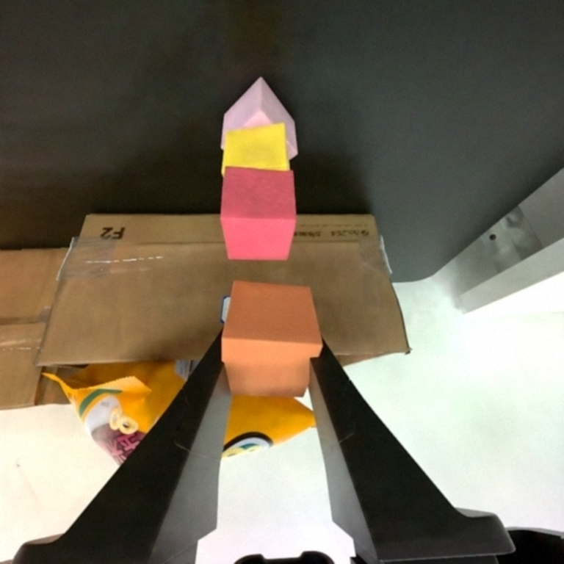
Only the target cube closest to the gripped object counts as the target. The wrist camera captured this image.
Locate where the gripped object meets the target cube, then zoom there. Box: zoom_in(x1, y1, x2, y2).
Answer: zoom_in(140, 170, 420, 450)
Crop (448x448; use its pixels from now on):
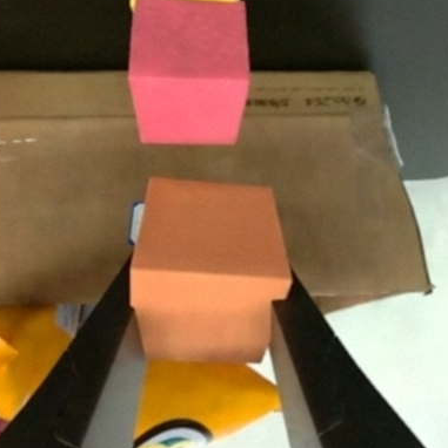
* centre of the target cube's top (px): (189, 116)
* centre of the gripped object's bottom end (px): (205, 225)
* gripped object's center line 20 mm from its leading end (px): (205, 275)
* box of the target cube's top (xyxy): [127, 77, 252, 145]
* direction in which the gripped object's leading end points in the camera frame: [-0.04, -0.58, 0.81]
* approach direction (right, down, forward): [-0.04, -0.91, 0.42]
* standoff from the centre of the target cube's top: 34.3 mm
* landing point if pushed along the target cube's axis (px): (204, 132)
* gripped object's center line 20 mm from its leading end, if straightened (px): (206, 290)
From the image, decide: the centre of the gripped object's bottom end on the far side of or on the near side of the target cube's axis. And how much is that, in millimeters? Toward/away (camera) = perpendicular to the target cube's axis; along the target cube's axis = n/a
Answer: far side, 9.4 mm
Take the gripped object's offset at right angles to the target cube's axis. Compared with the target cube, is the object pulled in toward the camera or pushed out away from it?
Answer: Pushed out
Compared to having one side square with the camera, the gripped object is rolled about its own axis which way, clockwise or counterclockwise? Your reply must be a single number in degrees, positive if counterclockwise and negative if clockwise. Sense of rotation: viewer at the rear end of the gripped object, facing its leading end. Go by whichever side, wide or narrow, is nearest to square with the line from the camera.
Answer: -6
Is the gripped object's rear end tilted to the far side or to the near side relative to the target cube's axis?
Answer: near side
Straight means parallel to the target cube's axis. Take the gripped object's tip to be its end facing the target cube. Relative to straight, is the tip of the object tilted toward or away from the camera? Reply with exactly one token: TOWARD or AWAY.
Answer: AWAY
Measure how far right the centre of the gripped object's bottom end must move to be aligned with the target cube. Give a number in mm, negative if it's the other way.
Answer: -4.9
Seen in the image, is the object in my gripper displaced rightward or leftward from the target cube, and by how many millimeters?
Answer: Rightward, 4.9 mm
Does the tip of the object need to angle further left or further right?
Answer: Further left
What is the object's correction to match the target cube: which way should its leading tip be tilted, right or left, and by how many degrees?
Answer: Left, 2 degrees
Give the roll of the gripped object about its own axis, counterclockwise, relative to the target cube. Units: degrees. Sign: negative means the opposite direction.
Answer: -3
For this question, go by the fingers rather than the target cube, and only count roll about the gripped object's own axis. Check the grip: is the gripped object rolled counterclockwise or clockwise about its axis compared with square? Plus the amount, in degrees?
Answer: clockwise, 10°
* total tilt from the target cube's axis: 30°
